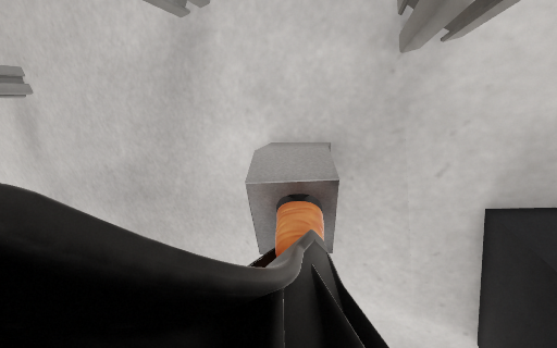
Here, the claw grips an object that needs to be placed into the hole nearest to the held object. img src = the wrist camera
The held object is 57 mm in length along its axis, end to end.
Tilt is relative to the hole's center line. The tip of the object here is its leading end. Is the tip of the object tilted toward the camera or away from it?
away
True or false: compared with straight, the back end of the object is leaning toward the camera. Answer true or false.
true
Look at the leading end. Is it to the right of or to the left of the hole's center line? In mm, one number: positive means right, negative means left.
0
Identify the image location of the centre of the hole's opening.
x=298, y=211
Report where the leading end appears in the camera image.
x=299, y=217
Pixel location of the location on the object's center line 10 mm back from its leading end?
x=299, y=228
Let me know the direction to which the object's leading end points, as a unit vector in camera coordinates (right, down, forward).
[0.08, -0.49, 0.87]
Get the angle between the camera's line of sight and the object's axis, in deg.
41
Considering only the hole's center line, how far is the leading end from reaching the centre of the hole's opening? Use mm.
6 mm
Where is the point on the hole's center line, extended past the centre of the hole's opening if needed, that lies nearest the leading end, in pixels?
x=298, y=217
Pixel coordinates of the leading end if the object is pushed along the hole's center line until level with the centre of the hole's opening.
x=298, y=211
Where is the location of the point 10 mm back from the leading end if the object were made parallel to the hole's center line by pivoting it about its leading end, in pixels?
x=299, y=229
